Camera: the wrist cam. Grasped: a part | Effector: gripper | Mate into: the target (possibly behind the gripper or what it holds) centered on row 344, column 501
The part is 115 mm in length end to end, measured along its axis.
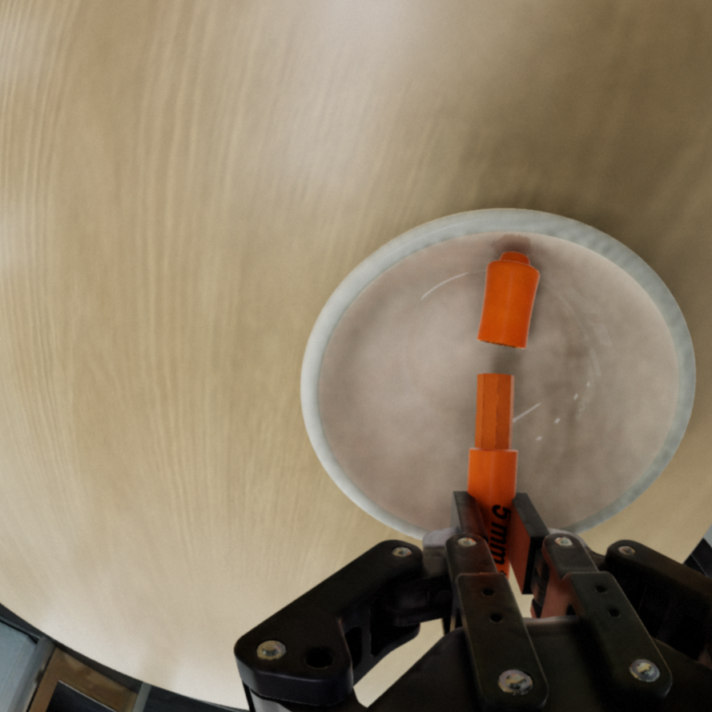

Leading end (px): (496, 375)
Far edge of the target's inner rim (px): (501, 345)
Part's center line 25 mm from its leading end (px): (493, 444)
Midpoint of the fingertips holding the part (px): (487, 516)
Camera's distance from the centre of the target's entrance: 16.3 cm
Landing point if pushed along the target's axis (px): (501, 344)
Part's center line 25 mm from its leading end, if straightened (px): (483, 441)
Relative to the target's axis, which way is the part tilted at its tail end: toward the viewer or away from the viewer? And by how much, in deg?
Toward, 7°
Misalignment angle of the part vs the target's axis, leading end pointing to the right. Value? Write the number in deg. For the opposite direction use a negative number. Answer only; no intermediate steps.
-9
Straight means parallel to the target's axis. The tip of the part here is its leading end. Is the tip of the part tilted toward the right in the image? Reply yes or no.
no
